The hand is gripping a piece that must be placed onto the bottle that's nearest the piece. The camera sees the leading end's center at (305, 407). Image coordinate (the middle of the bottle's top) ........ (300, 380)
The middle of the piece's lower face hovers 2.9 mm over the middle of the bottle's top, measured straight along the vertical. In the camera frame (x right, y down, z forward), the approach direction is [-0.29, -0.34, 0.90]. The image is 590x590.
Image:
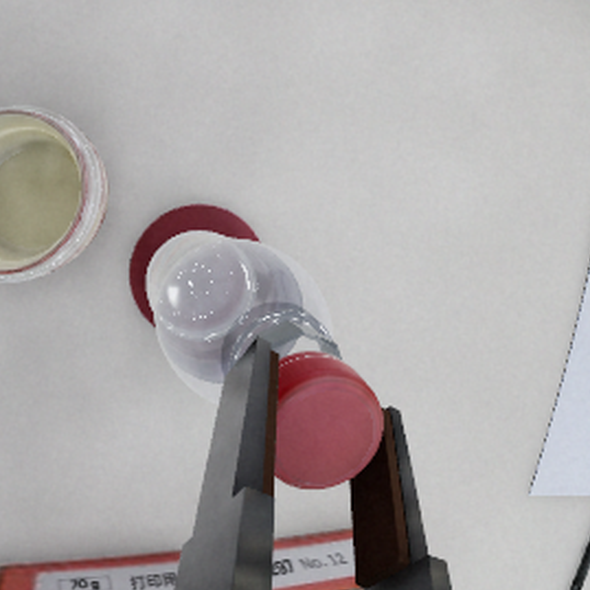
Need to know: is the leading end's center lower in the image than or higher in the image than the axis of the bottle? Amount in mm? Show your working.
Leading end at (305, 407), bottle at (300, 380)
Gap along the axis ≈ 2.9 mm
Pushed straight on, it lands at (301, 404)
Its miss has a component of 23.6 px toward the bottom of the picture
Scale that way ≈ 3.56 px/mm
Offset = 23.6 / 3.56 = 6.6 mm
Final answer: 6.6 mm lower

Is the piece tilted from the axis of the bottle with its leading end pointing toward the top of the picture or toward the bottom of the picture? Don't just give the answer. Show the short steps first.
Leading end at (305, 407)
10 mm back along its center line: (315, 423)
If it were straight, that would be at (317, 421)
The difference has a component of 2.1 px toward the bottom of the picture
At about 3.75 px/mm, that's 2.1 / 3.75 = 0.6 mm
Its rear end leans asin(0.6 / 10) = 3° that way, so its leading end points toward the top of the picture
Final answer: up

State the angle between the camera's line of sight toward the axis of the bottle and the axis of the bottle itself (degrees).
25

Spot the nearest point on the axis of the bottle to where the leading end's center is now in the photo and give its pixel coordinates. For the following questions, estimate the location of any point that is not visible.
(304, 384)
